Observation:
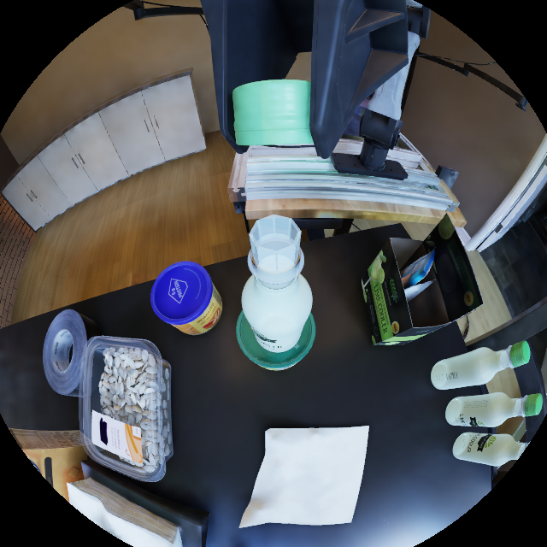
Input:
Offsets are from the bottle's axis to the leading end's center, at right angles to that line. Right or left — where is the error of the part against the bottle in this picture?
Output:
Right
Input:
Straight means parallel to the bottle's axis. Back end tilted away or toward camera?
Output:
away
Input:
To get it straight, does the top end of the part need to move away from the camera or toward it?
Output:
Toward
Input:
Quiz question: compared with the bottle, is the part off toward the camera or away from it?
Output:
Away from it
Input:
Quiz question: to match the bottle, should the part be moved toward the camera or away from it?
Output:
Toward it
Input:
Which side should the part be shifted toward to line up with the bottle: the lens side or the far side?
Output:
the lens side
